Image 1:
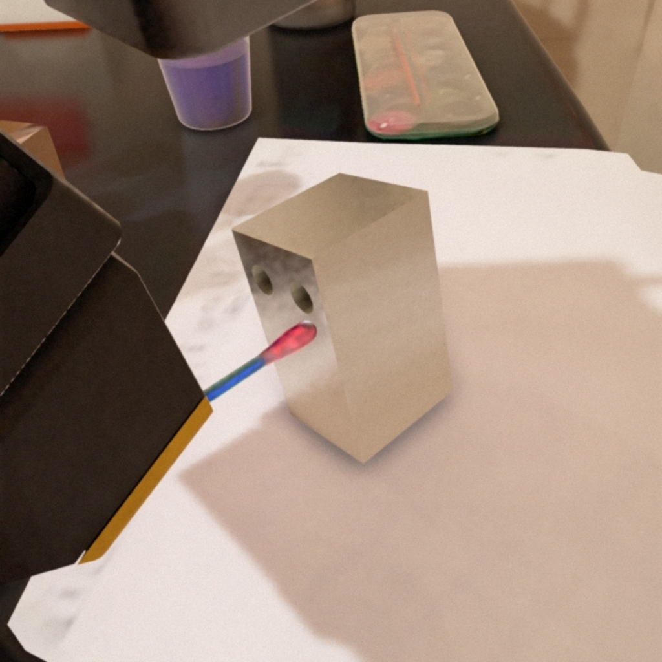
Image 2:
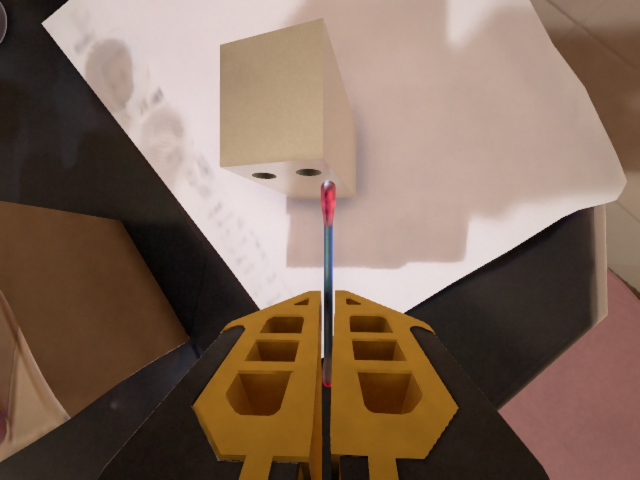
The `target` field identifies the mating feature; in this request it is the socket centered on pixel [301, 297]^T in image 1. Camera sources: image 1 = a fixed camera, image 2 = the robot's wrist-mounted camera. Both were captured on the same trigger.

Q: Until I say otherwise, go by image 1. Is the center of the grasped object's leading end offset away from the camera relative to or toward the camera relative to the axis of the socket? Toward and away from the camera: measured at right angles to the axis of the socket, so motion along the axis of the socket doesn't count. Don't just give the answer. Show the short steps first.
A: Image 1: leading end at [314, 326], socket at [301, 297]
Image 2: leading end at [328, 180], socket at [308, 172]
Let g be the gap along the axis, d the offset away from image 1's camera, and s the offset downward in image 1
s ≈ 8.3 mm
In image 1 it looks 1.0 mm out along the axis: 0.89 g + 0.45 d - 0.01 s = 1.0
In image 2 it looks 7.7 mm across the axis (right is positive): -0.59 d + 0.81 s = 7.7
Solving: g = 2.1 mm, d = -1.7 mm
Final answer: Toward
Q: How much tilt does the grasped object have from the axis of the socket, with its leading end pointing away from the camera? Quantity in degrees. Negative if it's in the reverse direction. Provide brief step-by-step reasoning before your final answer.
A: If it were straight, the grasped object would be seen about 64° from end-on
It's seen about 63° from end-on
Its rear end leans 64 - 63 = 1° toward the camera, so its leading end points away from the camera
Final answer: 1
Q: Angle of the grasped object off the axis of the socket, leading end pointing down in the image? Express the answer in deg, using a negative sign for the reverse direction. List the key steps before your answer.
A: Leading end at [314, 326]
30 mm back along its center line: [222, 386]
If it were straight, that would be at [222, 386]
The difference has a component of 0.4 px down in the image
At about 4.1 px/mm, that's 0.4 / 4.1 = 0.1 mm
Its rear end leans asin(0.1 / 30) = 0° that way
Final answer: 0
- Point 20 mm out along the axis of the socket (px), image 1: [241, 334]
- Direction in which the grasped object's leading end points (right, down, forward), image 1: [0.74, -0.49, 0.47]
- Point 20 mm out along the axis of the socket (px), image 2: [308, 225]
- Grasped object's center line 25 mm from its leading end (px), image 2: [328, 244]
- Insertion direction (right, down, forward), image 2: [0.01, -1.00, -0.01]
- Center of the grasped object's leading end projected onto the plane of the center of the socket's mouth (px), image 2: [328, 175]
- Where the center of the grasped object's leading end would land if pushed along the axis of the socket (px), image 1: [320, 322]
